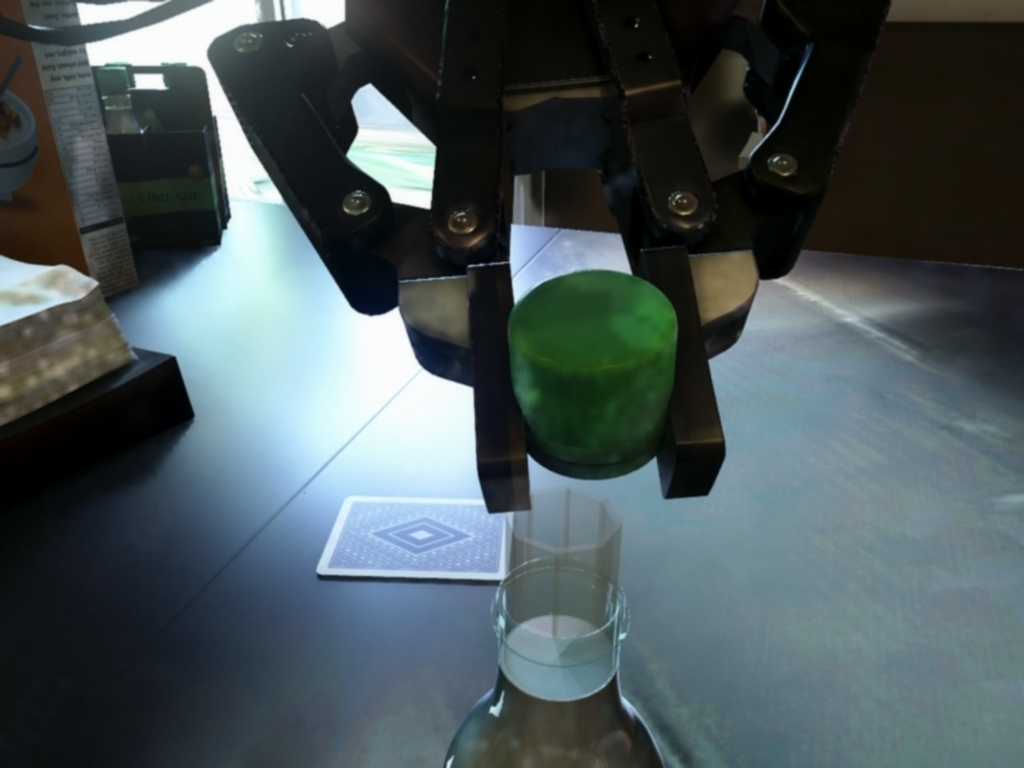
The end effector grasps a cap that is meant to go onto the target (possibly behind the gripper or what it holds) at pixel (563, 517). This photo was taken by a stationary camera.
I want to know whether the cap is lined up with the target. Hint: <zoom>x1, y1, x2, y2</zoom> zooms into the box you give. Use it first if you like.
<zoom>310, 250, 750, 690</zoom>
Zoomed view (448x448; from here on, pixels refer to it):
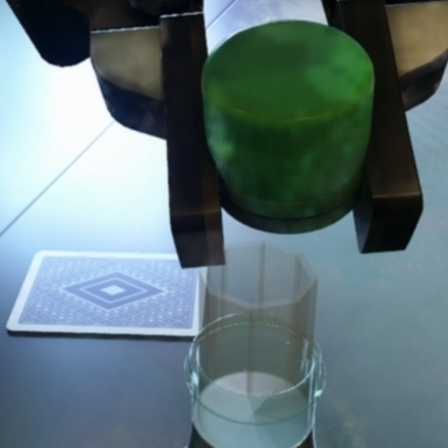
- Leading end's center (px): (287, 177)
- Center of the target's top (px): (258, 272)
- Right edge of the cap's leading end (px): (365, 177)
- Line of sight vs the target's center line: 55 deg
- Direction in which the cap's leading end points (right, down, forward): [0.07, 0.73, 0.68]
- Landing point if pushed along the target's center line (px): (282, 274)
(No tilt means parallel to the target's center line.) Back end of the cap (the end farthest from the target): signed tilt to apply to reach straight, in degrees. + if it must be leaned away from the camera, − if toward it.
17°
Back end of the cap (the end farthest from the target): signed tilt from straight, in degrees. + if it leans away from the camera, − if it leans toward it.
-17°
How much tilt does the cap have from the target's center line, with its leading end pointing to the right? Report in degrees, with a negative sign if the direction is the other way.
2
